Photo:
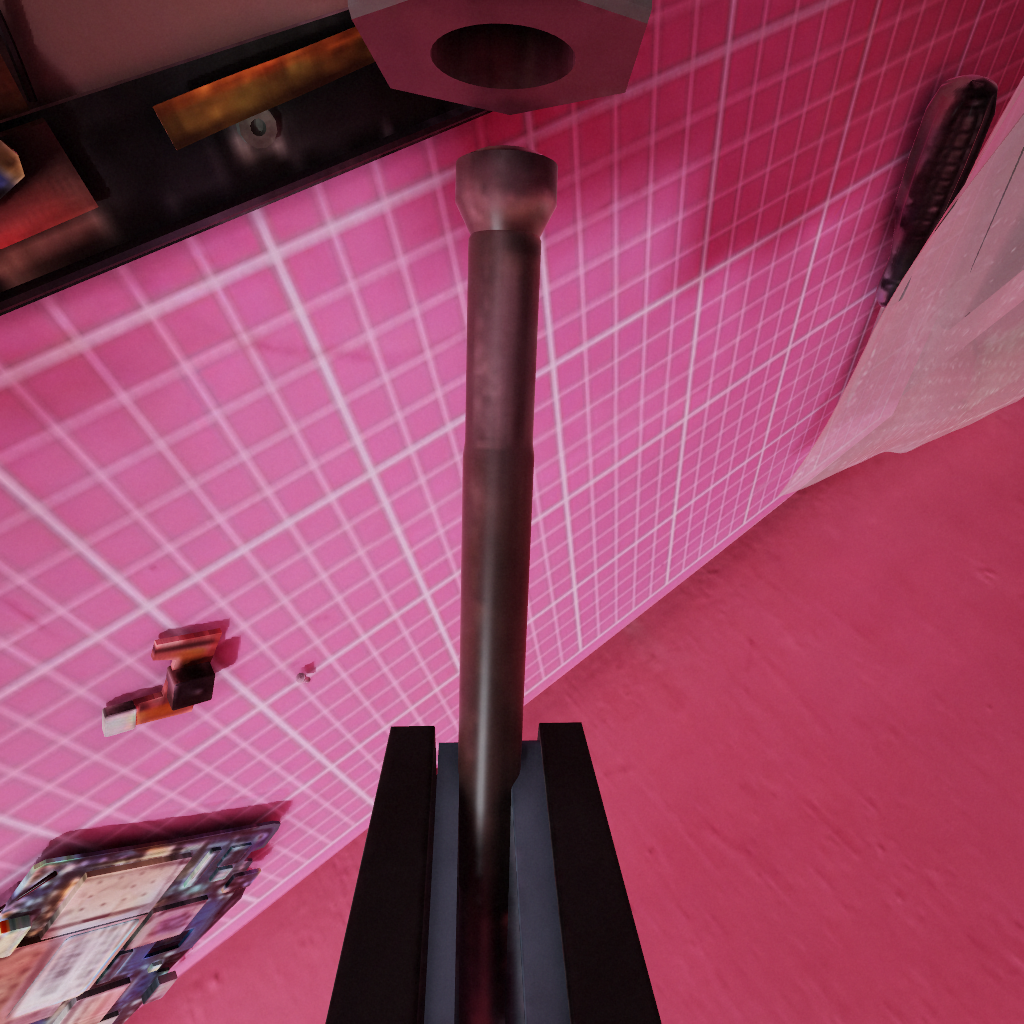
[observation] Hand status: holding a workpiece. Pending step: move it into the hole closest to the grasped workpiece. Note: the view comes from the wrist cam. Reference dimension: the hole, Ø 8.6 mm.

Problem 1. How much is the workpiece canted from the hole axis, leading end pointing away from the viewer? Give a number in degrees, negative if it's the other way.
1
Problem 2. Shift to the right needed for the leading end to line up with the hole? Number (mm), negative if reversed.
-0.4
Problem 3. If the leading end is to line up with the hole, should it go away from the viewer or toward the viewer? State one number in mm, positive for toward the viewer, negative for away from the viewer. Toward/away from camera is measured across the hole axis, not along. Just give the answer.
9.2
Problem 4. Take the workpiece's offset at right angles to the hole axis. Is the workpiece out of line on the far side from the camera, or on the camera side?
On the far side from the camera, 9.2 mm.
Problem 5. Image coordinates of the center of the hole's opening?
[503, 59]
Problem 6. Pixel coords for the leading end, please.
[507, 156]
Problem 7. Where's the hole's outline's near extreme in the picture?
[503, 23]
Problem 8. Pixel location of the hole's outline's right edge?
[575, 63]
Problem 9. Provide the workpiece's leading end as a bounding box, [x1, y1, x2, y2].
[455, 139, 558, 171]
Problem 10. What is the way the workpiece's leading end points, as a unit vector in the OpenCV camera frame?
[0.03, -0.97, -0.23]
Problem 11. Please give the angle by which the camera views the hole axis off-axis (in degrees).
69
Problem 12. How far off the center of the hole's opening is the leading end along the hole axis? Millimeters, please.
2.7 mm
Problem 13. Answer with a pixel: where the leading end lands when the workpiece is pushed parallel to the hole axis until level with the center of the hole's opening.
[508, 116]
